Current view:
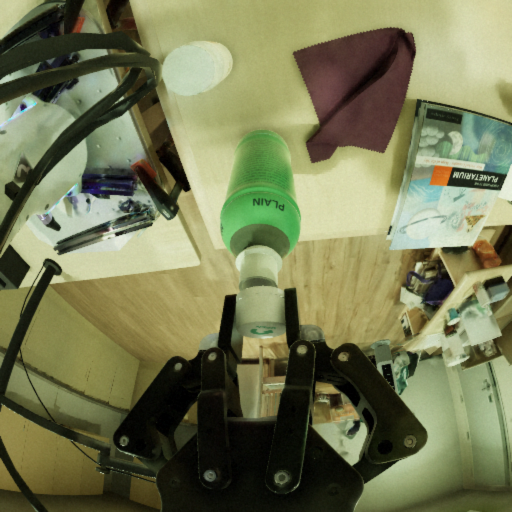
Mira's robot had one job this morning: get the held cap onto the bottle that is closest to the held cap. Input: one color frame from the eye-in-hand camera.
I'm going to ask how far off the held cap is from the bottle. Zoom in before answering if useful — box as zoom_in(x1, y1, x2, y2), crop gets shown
zoom_in(220, 250, 330, 360)
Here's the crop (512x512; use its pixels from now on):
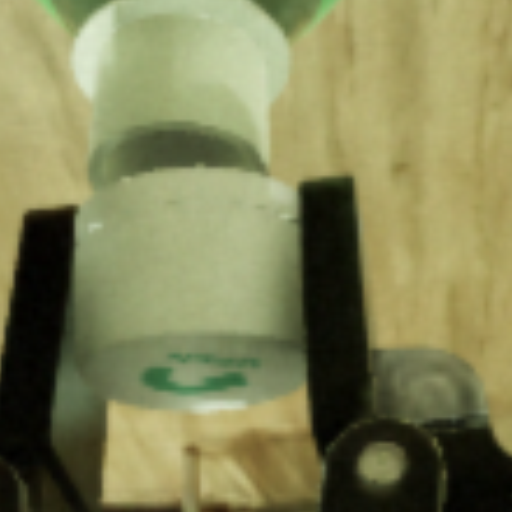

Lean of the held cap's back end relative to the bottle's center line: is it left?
no

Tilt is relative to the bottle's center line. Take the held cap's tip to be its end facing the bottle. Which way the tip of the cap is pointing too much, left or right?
It points too much to the left.

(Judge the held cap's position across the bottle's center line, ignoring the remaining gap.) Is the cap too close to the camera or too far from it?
Too close

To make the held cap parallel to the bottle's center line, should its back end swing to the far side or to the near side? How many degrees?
6 deg to the near side

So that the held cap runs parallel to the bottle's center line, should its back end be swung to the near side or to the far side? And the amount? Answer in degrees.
6 deg to the near side

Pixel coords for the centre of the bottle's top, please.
(177, 177)

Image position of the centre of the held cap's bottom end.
(193, 225)

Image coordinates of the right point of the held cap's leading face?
(312, 222)

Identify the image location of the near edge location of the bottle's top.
(178, 121)

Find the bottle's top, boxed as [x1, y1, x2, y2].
[86, 122, 268, 226]

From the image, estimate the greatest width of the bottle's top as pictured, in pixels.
182

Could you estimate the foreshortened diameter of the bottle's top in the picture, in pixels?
105

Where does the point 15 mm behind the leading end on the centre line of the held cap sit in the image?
(196, 333)

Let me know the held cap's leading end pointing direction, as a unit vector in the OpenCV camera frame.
[-0.02, -0.80, 0.60]

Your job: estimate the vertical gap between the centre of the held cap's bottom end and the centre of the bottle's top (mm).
11

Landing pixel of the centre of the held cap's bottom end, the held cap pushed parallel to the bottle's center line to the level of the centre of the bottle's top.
(195, 155)

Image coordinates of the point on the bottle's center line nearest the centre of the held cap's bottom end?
(175, 246)

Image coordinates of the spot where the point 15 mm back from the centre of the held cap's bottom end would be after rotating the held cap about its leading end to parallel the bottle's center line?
(191, 328)
